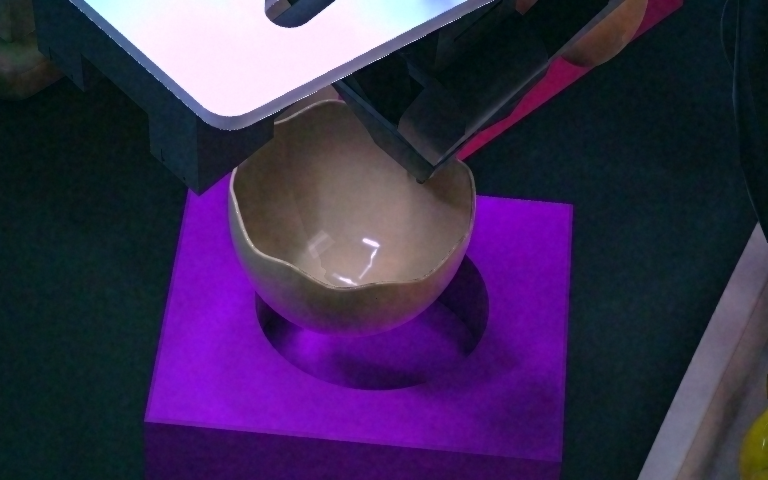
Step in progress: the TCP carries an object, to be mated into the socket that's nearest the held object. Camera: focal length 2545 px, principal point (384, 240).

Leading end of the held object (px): (337, 293)
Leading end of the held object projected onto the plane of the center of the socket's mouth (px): (337, 301)

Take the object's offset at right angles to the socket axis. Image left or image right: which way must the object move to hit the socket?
Image right

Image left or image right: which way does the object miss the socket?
Image left
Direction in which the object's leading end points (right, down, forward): [-0.11, 0.65, 0.75]
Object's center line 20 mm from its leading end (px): (348, 225)
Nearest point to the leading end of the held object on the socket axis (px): (372, 292)
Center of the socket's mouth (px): (372, 300)

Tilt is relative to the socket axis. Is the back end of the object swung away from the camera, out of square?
No

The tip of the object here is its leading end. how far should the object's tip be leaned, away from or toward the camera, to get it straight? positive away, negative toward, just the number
-3°

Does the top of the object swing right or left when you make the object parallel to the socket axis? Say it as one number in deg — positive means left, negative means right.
+4

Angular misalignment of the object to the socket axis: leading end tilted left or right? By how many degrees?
4° left

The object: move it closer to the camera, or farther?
Farther

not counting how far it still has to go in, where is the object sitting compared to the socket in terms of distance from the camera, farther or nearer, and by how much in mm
nearer, 1 mm
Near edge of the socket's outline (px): (367, 390)
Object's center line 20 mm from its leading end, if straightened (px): (342, 220)
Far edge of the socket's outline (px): (377, 216)
